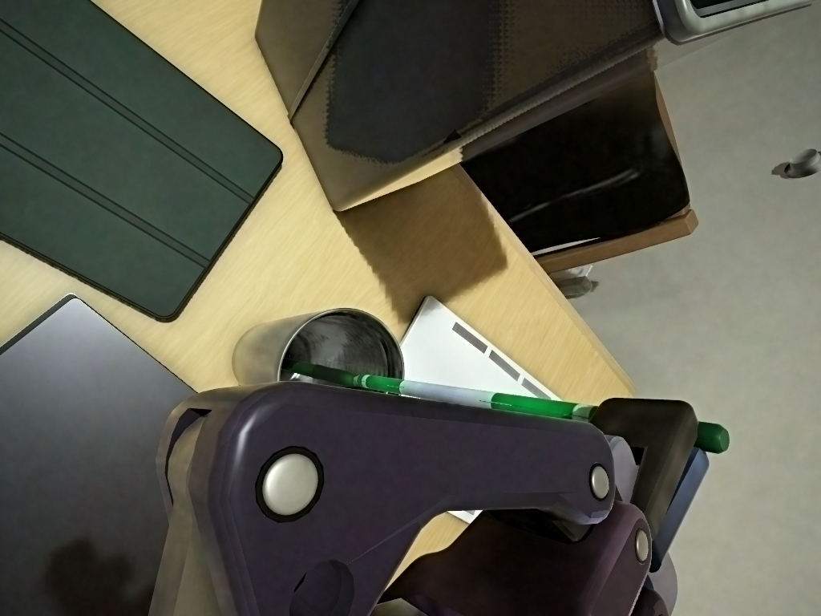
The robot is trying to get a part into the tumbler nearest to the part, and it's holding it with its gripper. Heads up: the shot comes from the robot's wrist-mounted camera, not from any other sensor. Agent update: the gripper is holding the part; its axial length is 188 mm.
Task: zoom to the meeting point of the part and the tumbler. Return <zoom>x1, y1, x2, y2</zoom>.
<zoom>200, 240, 430, 470</zoom>
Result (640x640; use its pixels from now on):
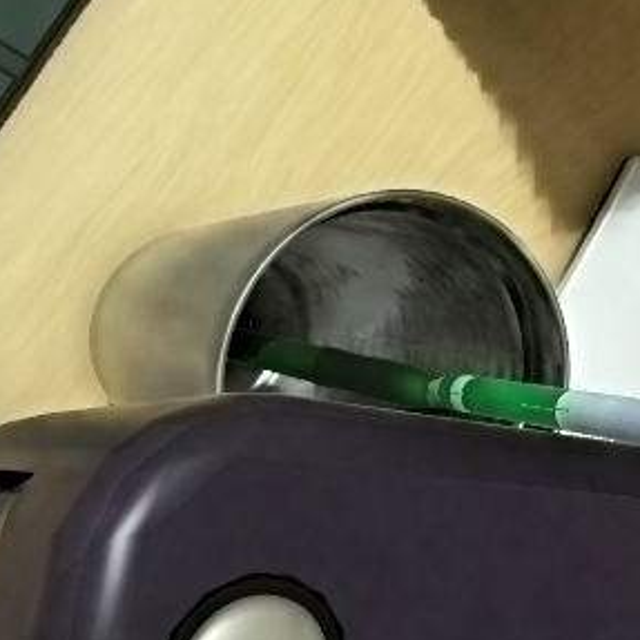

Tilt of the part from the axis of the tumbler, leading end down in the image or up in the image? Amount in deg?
Down, 2°

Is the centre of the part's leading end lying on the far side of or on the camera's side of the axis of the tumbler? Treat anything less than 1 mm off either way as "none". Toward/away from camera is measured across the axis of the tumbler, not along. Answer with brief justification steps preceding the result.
Leading end at (427, 387), tumbler at (407, 379)
Gap along the axis ≈ 2.2 mm
Pushed straight in, it lands at (423, 386)
Its miss has a component of 17.5 px away from the camera
Scale that way ≈ 4.38 px/mm
Offset = 17.5 / 4.38 = 4.0 mm
Answer: Far side

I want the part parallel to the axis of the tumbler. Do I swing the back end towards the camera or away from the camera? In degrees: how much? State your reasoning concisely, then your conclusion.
Leading end at (427, 387)
50 mm back along its center line: (553, 407)
If it were straight, that would be at (541, 414)
The difference has a component of 10.5 px away from the camera
At about 4.97 px/mm, that's 10.5 / 4.97 = 2.1 mm
Its back end leans asin(2.1 / 50) = 2° that way, so its leading end points towards the camera
Answer: Towards, 2°
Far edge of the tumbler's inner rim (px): (560, 416)
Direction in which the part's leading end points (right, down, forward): [-0.55, 0.06, 0.83]
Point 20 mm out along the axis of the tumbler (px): (446, 388)
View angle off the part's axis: 26°
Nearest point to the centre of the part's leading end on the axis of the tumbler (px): (411, 380)
